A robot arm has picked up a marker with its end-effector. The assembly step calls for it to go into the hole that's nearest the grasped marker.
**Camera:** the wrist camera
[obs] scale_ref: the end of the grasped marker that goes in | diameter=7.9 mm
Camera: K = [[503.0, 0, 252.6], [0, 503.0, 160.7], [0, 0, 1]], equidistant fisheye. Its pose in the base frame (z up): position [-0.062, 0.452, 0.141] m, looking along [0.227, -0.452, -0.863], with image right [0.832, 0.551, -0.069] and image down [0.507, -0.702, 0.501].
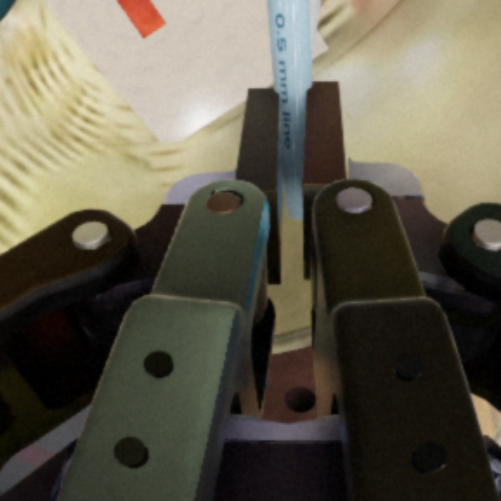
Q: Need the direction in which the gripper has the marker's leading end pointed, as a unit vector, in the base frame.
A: [0.62, -0.79, 0.07]
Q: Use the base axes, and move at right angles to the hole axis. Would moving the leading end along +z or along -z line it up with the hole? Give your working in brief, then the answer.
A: Move right ≈ 5.2 mm, along [0.83, 0.55, 0.07]
Move farther from the camera ≈ -4.1 mm, along [0.06, 0.04, -1.00]
z: 5.2 × 0.07 + -4.1 × -1.0 = 4.5 mm
Answer: +z
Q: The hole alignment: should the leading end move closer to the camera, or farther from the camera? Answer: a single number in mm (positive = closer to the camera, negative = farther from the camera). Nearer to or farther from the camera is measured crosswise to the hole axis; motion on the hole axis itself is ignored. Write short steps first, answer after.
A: Leading end at (299, 216), hole at (300, 399)
Gap along the axis ≈ 72.0 mm
Pushed straight in, it lands at (285, 387)
Its miss has a component of 10.1 px farther from the camera
Scale that way ≈ 2.44 px/mm
Offset = 10.1 / 2.44 = 4.1 mm
Answer: 4.1
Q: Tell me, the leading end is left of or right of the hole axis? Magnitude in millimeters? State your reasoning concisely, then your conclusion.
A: Leading end at (299, 216), hole at (300, 399)
Gap along the axis ≈ 72.0 mm
Pushed straight in, it lands at (285, 387)
Its miss has a component of 15.9 px left
Scale that way ≈ 3.03 px/mm
Offset = 15.9 / 3.03 = 5.2 mm
Answer: Left, 5.2 mm
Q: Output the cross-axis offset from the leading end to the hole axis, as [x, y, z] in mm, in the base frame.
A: [4.1, 2.7, 4.5]
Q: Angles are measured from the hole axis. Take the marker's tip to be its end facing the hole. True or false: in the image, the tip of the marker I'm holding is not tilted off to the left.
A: True
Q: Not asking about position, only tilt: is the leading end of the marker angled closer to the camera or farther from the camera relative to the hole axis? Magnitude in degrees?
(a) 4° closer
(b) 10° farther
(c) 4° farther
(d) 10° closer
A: a
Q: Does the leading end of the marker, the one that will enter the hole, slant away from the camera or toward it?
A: toward
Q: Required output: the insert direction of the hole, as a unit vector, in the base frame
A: [0.55, -0.83, 0.00]
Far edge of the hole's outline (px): (301, 386)
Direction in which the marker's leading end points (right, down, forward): [0.07, 0.90, 0.44]
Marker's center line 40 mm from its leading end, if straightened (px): (308, 54)
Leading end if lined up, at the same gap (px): (320, 228)
